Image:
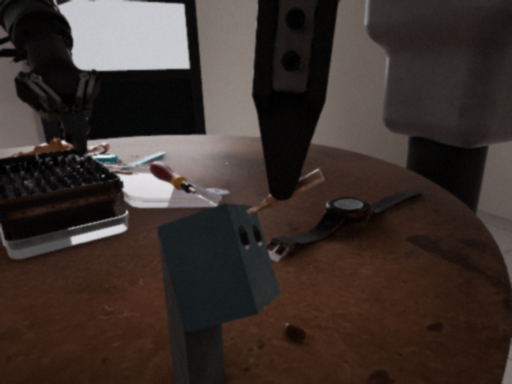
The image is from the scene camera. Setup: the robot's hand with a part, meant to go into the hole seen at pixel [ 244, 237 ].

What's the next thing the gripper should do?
Tilt the part's back end 9.0° toward the bottom of the picture and 3.1° to the far side, pivoting on its leading end. Move the part 7.4 mm toward the bottom of the picture and 2.1 mm to the far side. Then slide it straight in.
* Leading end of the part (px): (247, 213)
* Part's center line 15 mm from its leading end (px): (285, 193)
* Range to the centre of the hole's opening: 13.4 cm
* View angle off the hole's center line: 71.3°
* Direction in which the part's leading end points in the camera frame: [-0.84, 0.46, 0.29]
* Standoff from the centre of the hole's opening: 4.6 mm
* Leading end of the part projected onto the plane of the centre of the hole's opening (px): (235, 217)
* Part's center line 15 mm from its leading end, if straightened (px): (288, 200)
